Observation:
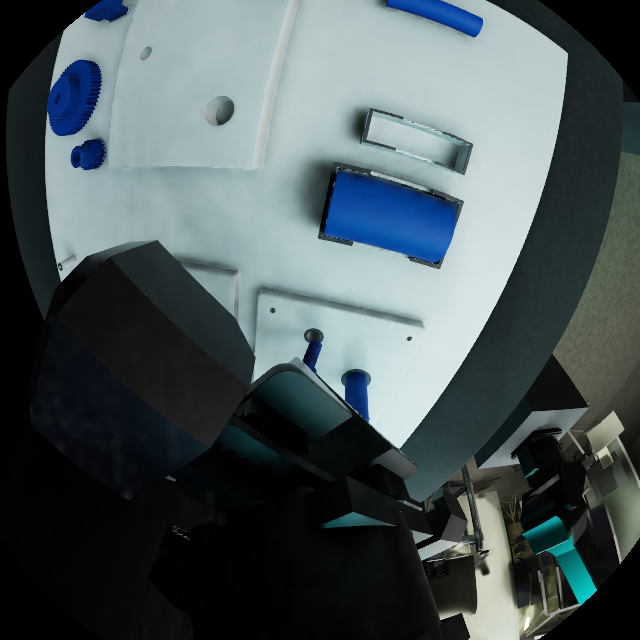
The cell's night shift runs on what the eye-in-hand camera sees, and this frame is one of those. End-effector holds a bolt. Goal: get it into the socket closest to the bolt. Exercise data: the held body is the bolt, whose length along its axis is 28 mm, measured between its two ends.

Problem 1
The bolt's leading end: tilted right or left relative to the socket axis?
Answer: Right
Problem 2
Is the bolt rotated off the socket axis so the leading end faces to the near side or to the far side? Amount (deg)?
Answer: Near side, 10°
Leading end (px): (315,344)
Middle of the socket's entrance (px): (313,336)
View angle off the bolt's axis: 49°
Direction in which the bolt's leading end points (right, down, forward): [0.26, -0.65, 0.72]
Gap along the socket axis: 9.2 mm
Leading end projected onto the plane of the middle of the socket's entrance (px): (317,335)
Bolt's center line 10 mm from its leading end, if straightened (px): (314,354)
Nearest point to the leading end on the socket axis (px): (312,345)
